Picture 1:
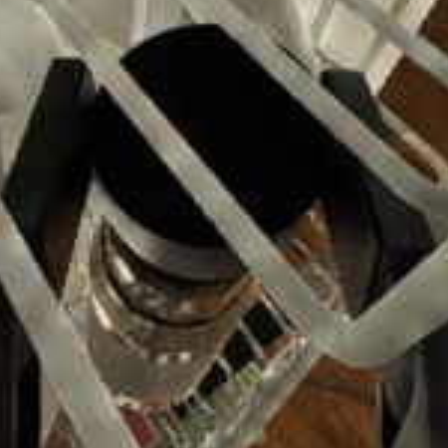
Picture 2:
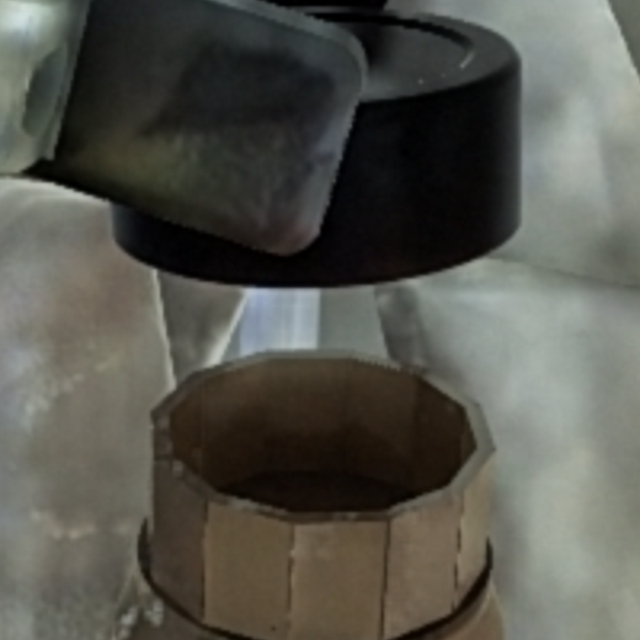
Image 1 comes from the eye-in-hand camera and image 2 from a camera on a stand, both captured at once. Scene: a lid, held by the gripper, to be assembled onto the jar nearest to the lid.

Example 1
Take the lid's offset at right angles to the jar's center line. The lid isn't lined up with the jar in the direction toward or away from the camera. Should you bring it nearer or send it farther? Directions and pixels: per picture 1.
Farther
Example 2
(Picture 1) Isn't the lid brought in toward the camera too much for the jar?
Yes
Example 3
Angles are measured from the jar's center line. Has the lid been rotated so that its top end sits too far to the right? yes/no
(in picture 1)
no
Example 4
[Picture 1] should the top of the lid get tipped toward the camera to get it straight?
no
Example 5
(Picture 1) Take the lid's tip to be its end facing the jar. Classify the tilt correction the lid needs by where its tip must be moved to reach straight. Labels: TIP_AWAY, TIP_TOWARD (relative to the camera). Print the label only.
TIP_TOWARD
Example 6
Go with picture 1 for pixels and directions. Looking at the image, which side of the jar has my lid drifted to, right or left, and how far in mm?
Right, 1 mm
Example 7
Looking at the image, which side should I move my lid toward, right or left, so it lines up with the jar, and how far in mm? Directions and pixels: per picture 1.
Left, 1 mm
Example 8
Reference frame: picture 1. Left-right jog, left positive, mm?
1 mm
